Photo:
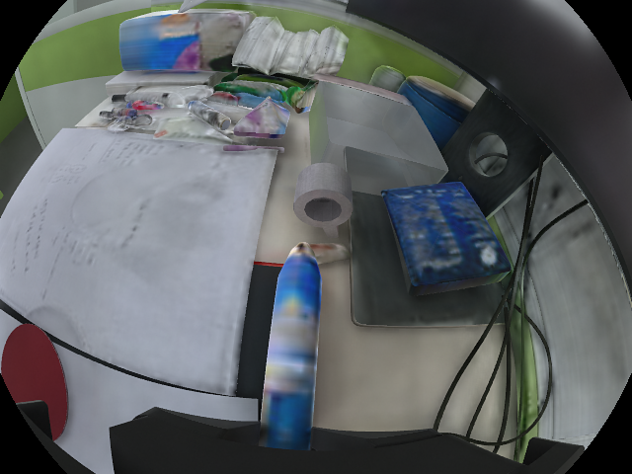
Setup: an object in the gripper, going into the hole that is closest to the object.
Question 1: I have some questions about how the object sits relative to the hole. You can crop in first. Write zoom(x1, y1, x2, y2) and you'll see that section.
zoom(200, 170, 460, 430)
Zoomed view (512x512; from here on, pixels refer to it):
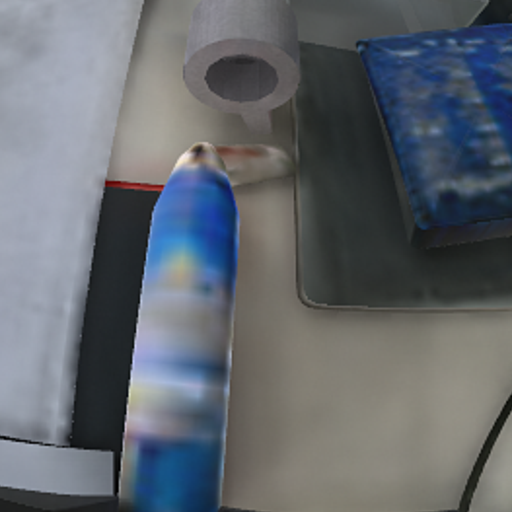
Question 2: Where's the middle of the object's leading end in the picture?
(203, 147)
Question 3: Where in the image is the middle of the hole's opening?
(241, 79)
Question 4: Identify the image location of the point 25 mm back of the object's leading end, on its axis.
(195, 224)
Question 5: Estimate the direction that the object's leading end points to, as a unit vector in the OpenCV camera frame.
[0.07, -0.83, 0.56]
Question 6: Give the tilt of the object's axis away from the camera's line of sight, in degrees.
58
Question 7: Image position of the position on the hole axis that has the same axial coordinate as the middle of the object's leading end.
(238, 157)
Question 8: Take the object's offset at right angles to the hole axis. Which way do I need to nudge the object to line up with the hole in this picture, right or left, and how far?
Right, 11 mm
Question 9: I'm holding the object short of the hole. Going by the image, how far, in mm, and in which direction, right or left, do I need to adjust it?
11 mm, right
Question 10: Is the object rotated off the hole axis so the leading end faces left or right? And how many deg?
1° right
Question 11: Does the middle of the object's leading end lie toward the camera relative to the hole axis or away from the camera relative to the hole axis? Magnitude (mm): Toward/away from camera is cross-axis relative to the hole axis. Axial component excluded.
5 mm toward
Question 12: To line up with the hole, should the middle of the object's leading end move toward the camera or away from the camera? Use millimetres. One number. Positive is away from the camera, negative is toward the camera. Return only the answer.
5
